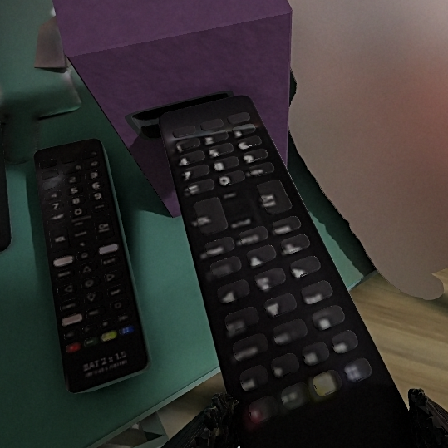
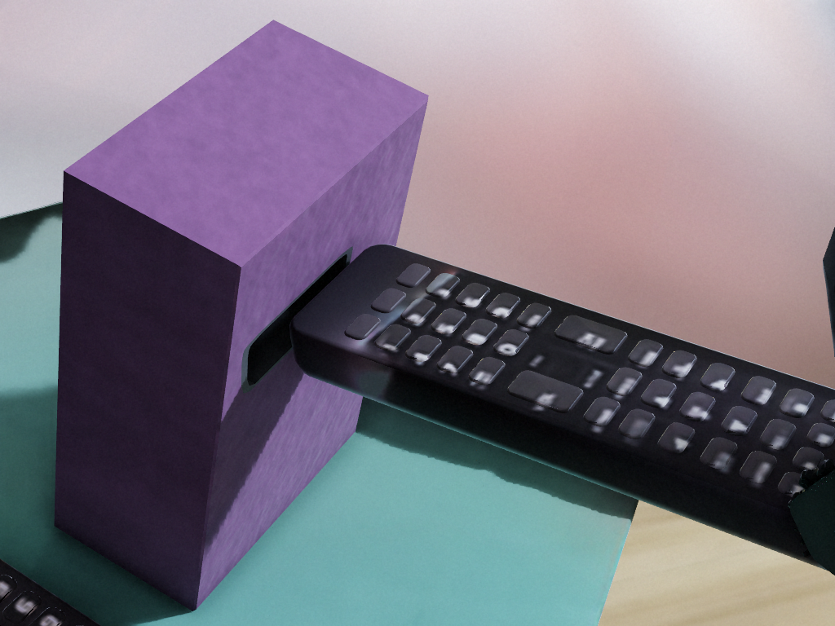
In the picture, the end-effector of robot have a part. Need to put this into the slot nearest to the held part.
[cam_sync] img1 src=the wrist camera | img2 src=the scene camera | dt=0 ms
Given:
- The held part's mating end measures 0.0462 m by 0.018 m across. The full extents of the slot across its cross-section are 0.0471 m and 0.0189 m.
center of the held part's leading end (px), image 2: x=330, y=304
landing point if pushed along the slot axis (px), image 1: x=205, y=110
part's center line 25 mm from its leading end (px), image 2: x=410, y=332
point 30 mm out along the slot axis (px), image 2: x=392, y=374
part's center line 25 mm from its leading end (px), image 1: x=219, y=147
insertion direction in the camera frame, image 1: [-0.37, -0.88, 0.29]

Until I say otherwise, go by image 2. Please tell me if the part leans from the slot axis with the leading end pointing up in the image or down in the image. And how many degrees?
7.8 deg down

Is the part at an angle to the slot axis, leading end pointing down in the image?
yes
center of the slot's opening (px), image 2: x=296, y=321

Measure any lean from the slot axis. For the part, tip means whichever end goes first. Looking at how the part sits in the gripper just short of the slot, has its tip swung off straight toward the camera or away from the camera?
Its tip has swung 9.7° away from the camera.

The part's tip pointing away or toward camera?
away
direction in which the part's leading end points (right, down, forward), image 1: [-0.37, -0.79, 0.49]
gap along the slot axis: 3.8 mm
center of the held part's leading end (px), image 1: x=207, y=116
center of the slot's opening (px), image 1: x=185, y=117

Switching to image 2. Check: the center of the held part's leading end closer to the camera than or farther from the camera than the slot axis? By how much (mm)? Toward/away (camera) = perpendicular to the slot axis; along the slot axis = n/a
6.8 mm farther

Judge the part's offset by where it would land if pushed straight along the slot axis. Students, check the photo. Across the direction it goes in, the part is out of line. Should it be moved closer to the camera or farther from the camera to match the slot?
Closer
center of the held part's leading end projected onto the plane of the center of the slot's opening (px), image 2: x=318, y=298
